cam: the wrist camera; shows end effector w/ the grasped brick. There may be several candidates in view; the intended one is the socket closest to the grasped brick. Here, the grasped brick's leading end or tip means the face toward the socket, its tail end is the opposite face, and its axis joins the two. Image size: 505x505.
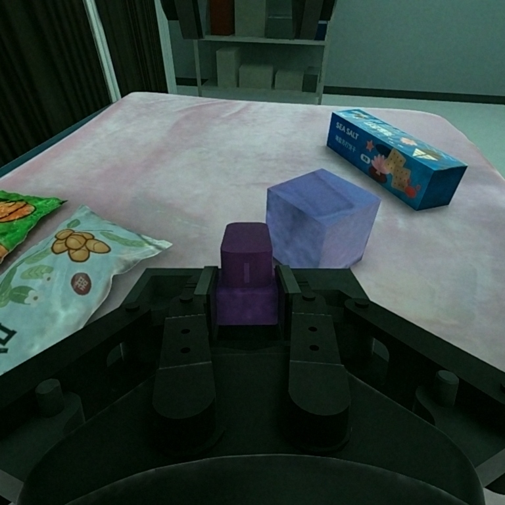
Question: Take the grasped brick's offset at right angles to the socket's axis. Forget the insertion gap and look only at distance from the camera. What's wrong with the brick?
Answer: Too far from the camera.

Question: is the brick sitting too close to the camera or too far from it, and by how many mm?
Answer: too far from the camera, 2 mm

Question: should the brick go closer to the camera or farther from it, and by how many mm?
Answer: closer to the camera, 2 mm

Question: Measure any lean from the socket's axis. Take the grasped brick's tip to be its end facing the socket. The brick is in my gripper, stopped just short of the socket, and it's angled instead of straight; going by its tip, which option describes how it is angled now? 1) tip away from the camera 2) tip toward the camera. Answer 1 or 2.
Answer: 2

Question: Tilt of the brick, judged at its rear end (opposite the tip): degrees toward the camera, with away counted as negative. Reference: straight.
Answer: -4°

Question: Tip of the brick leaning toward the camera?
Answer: Yes
